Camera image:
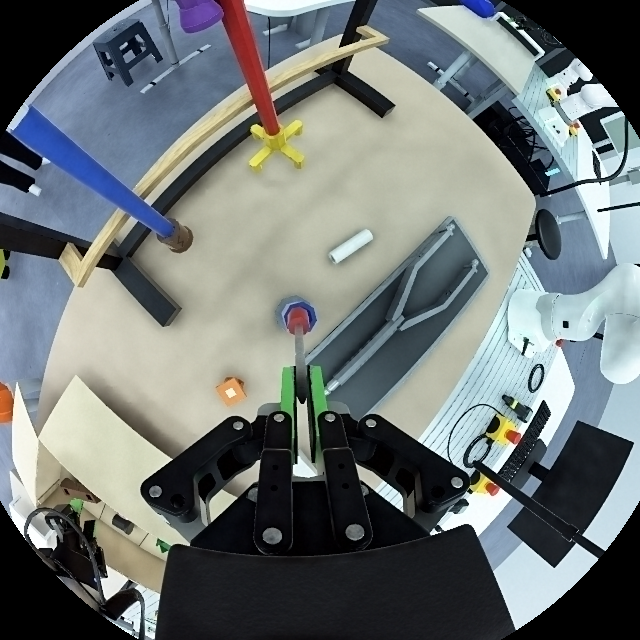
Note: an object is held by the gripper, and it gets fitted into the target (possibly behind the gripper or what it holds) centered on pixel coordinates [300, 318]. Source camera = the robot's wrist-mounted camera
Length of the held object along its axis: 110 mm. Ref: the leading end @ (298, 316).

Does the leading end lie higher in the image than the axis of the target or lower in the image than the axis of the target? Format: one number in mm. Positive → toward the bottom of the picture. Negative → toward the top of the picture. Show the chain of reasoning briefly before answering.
Leading end at (298, 316), target at (300, 318)
Gap along the axis ≈ 6.0 mm
Pushed straight in, it lands at (297, 315)
Its miss has a component of 2.6 px toward the top of the picture
Scale that way ≈ 1.05 px/mm
Offset = 2.6 / 1.05 = 2.5 mm
Final answer: -2.5

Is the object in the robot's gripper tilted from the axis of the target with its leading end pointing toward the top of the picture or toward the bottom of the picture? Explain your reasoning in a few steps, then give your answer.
Leading end at (298, 316)
50 mm back along its center line: (299, 345)
If it were straight, that would be at (304, 319)
The difference has a component of 26.5 px toward the bottom of the picture
At about 1.33 px/mm, that's 26.5 / 1.33 = 19.9 mm
Its tail end leans asin(19.9 / 50) = 23° that way, so its leading end points toward the top of the picture
Final answer: Up

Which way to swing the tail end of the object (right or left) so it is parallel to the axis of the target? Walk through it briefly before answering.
Leading end at (298, 316)
50 mm back along its center line: (299, 345)
If it were straight, that would be at (304, 319)
The difference has a component of 4.7 px left
At about 1.33 px/mm, that's 4.7 / 1.33 = 3.5 mm
Its tail end leans asin(3.5 / 50) = 4° that way, so its leading end points right
Final answer: Right

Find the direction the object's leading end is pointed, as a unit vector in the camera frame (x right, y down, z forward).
[-0.09, -0.46, 0.88]

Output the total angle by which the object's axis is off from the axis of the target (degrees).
24°
